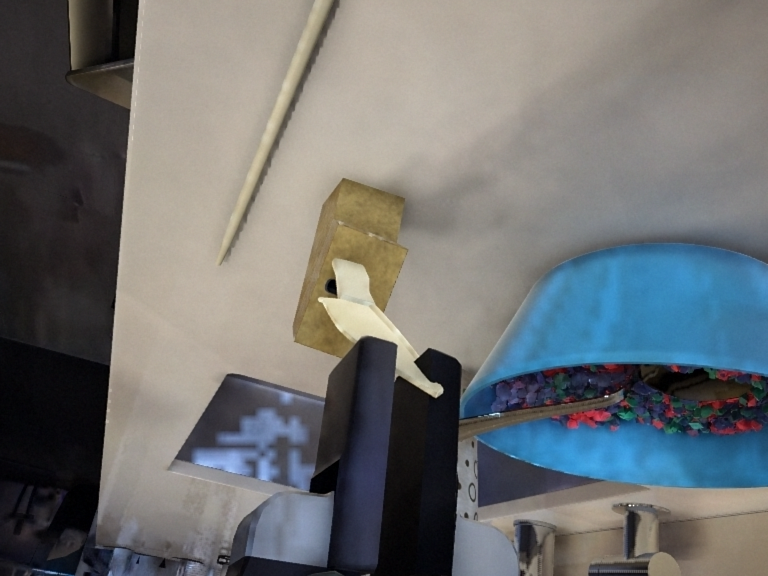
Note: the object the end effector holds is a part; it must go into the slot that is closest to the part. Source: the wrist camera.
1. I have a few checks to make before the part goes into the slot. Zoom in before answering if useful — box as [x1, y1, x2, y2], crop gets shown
[270, 200, 390, 320]
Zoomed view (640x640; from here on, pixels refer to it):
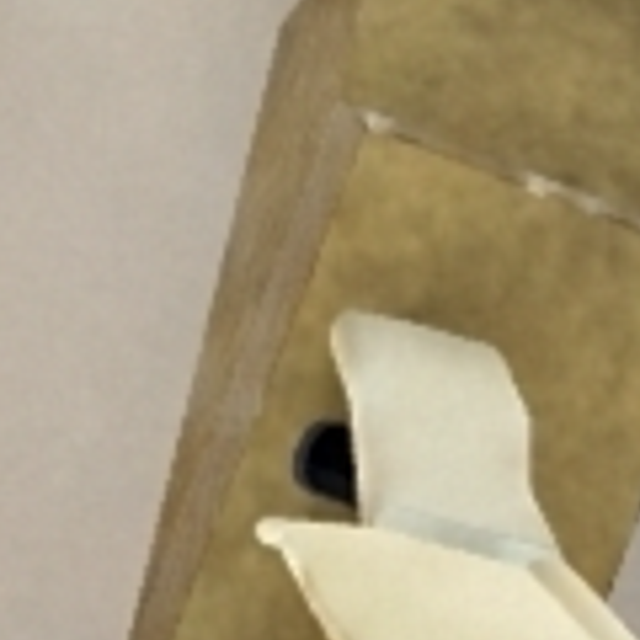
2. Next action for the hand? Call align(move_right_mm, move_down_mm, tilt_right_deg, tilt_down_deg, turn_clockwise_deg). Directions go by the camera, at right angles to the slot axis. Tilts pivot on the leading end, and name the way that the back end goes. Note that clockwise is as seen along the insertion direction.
align(-0.8, 9.9, 1, -1, 6)
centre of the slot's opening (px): [400, 485]
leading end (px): [414, 345]
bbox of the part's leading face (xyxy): [342, 312, 484, 377]
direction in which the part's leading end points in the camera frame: [-0.12, -0.17, 0.98]
